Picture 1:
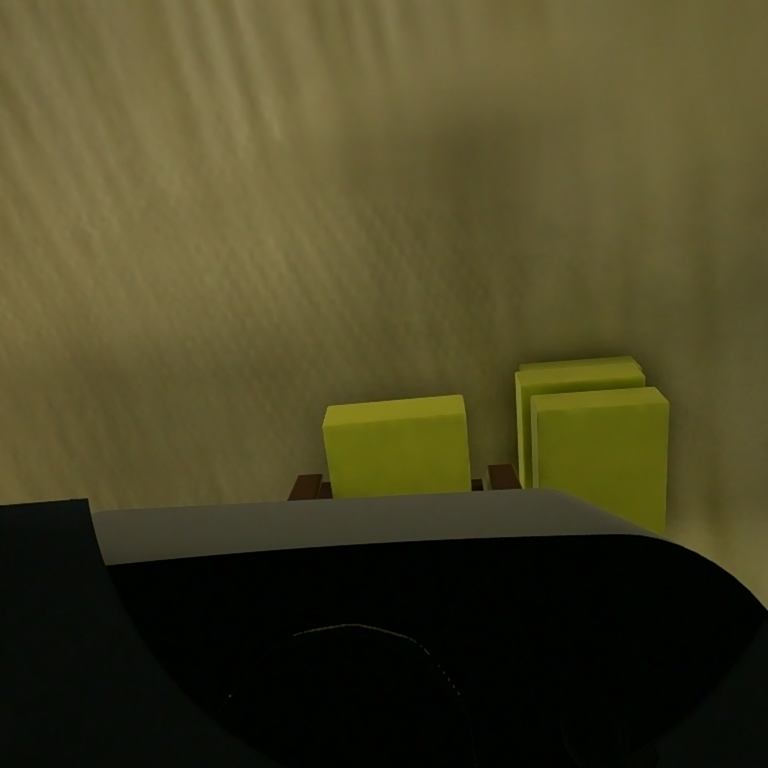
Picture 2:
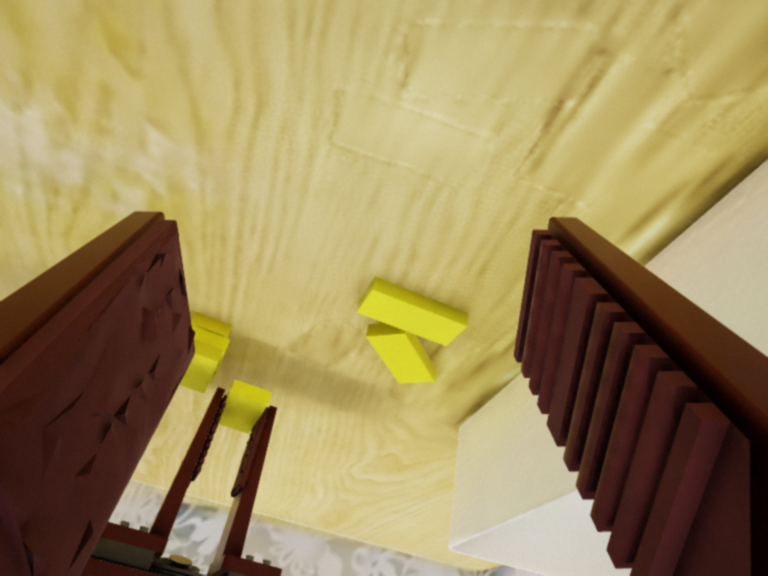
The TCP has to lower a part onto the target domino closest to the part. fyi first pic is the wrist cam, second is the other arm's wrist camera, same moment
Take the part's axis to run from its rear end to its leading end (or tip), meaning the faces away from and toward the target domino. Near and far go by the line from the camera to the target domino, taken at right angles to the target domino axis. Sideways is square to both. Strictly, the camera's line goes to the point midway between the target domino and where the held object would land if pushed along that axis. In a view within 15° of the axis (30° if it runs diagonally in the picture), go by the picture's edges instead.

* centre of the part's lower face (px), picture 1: (409, 530)
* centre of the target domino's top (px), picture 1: (602, 535)
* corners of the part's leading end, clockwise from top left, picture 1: (327, 405), (462, 393), (481, 641), (363, 648)
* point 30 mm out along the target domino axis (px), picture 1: (659, 660)
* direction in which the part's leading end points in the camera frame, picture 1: [0.04, -0.36, 0.93]
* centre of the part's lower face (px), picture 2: (244, 402)
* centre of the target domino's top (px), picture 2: (192, 372)
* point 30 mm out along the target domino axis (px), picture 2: (168, 425)
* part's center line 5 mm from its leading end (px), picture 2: (241, 410)
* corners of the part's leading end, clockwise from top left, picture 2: (234, 379), (272, 391), (252, 422), (219, 411)
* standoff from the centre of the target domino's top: 3.9 mm
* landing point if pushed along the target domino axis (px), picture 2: (246, 395)
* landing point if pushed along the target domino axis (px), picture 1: (409, 518)

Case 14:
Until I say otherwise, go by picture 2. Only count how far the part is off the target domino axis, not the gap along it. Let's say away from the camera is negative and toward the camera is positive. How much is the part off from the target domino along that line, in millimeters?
-6.4 mm

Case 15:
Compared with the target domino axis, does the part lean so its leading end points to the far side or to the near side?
far side

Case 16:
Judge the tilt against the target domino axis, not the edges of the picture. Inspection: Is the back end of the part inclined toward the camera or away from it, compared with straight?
The back end is inclined 2.0° toward the camera.

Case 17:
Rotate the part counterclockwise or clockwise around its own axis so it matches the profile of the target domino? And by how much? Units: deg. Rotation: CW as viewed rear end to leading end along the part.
clockwise, 1.0°

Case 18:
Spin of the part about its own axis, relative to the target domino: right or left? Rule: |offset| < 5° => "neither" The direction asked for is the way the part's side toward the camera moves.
neither

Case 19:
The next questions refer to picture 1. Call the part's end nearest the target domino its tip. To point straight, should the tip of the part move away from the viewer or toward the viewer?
away
